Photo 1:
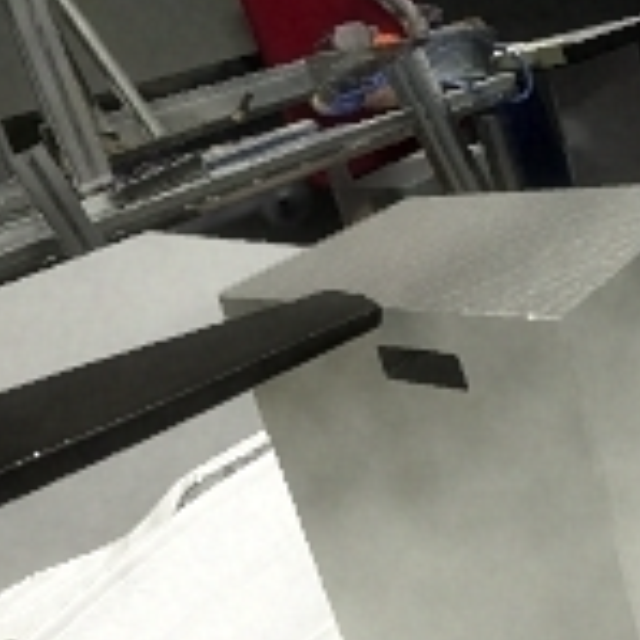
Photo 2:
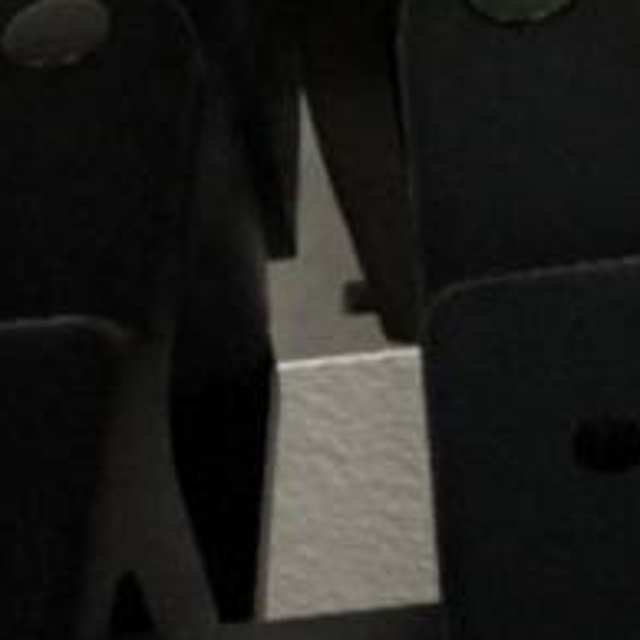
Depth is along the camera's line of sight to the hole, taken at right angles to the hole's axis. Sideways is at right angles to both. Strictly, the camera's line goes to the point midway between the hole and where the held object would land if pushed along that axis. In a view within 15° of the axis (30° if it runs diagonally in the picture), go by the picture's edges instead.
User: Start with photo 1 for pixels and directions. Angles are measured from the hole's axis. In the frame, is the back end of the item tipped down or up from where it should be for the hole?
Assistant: up
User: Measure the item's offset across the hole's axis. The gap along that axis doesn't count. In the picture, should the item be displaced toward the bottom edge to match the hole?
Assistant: Yes
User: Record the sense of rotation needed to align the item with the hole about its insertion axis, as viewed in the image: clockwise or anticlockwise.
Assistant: anticlockwise
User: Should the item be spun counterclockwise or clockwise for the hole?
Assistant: Counterclockwise
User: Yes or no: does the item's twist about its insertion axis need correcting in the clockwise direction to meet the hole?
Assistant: No
